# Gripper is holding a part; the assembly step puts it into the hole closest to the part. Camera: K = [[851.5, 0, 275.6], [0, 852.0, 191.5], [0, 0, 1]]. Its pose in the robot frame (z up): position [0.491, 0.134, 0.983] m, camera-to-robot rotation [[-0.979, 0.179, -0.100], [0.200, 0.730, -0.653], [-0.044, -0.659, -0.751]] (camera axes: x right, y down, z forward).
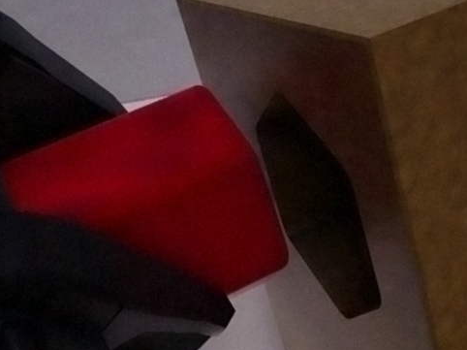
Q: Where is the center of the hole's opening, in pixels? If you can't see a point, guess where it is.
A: (313, 209)

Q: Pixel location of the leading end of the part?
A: (241, 182)

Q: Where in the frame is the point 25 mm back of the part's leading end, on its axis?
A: (124, 234)

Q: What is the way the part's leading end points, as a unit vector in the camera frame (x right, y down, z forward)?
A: [0.88, -0.40, 0.26]

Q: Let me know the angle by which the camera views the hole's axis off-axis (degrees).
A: 72 degrees

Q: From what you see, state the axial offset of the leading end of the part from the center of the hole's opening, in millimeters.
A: 6.5 mm

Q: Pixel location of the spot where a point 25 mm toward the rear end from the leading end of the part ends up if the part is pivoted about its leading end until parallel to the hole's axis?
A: (123, 231)

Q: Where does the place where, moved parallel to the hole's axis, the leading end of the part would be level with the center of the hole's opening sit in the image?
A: (270, 170)

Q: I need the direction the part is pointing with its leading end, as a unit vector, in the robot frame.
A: [-0.96, -0.29, 0.03]

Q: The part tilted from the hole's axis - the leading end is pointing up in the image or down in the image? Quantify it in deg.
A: up, 1 degree

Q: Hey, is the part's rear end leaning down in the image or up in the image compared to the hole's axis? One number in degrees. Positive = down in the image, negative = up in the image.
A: 1

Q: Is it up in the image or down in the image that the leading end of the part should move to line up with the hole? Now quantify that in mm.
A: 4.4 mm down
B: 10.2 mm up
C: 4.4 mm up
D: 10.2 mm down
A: D

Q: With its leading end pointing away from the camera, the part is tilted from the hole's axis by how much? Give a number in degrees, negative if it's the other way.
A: -1

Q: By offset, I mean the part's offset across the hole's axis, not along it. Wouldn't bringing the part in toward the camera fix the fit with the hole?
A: Yes

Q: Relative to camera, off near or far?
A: Far

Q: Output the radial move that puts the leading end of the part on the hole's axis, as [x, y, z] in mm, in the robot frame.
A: [-4.9, 16.7, 5.6]
